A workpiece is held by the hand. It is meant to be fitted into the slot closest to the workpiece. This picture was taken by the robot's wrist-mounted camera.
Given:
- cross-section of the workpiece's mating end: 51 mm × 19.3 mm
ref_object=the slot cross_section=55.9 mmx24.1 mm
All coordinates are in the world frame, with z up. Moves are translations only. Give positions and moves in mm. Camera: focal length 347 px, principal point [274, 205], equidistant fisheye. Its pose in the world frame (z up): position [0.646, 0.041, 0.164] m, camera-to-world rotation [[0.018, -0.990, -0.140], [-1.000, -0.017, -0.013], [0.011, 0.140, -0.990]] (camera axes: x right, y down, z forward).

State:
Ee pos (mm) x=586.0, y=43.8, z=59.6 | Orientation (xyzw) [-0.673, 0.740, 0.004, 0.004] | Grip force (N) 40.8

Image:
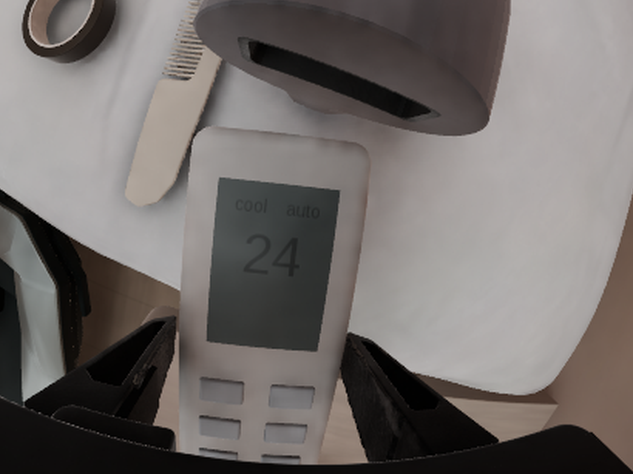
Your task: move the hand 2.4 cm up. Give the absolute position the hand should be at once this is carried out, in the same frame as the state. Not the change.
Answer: x=586.0, y=43.8, z=83.6
